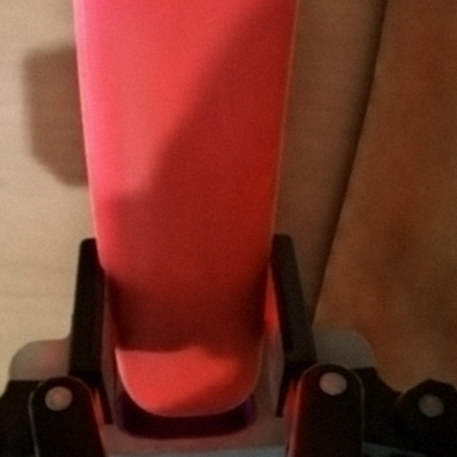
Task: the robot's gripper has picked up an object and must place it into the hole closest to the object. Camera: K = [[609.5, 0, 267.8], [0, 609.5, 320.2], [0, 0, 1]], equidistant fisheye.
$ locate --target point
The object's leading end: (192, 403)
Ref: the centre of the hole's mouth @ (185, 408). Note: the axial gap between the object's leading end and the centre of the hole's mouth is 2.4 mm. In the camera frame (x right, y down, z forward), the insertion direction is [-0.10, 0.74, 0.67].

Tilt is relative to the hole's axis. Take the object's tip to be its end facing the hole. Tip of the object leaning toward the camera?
Yes
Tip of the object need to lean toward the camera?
No
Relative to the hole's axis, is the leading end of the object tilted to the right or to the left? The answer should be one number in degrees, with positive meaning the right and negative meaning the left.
+2
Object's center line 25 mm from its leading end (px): (190, 331)
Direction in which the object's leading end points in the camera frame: [-0.06, 0.79, 0.61]
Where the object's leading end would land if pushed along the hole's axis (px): (192, 408)
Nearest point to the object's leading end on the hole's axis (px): (185, 403)
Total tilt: 5°
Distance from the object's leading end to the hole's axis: 2.0 mm
